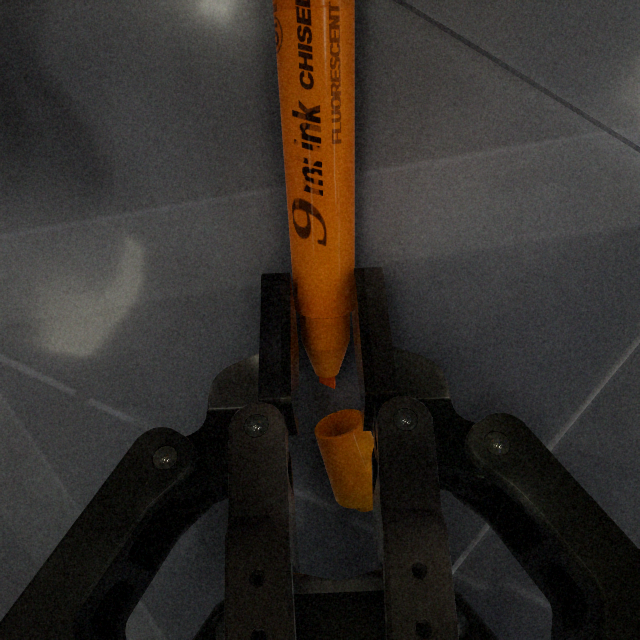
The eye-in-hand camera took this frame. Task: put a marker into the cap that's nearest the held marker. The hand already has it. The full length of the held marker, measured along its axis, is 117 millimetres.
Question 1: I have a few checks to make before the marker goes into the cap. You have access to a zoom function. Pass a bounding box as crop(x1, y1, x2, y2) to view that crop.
crop(240, 270, 450, 480)
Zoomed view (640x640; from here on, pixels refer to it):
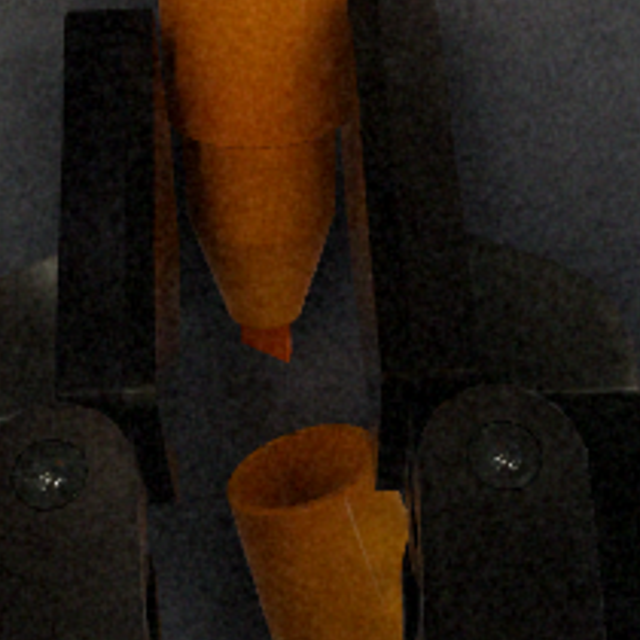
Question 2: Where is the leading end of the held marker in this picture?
(272,356)
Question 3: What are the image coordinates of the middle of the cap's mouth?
(302,467)
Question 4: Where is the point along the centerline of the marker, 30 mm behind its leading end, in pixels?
(262,72)
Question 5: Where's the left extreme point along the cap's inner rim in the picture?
(237,491)
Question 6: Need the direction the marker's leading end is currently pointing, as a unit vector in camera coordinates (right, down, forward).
[0.04, 0.91, 0.41]
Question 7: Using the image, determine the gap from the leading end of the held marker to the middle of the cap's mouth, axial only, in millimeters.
11.6 mm
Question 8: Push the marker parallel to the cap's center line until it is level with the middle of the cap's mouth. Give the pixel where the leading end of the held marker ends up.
(308,456)
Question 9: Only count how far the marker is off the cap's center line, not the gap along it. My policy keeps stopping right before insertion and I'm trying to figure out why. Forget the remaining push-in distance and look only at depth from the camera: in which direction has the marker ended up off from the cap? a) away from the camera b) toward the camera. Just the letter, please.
a
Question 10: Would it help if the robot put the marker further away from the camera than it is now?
No
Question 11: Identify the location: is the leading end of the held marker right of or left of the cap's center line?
right
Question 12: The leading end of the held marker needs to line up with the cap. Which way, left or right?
left
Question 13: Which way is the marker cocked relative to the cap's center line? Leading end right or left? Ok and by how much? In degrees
left, 15°
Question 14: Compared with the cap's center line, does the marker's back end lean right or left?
right
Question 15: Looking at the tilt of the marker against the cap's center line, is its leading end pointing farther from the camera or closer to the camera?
farther
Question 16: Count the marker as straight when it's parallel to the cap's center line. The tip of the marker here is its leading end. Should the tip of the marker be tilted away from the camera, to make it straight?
No
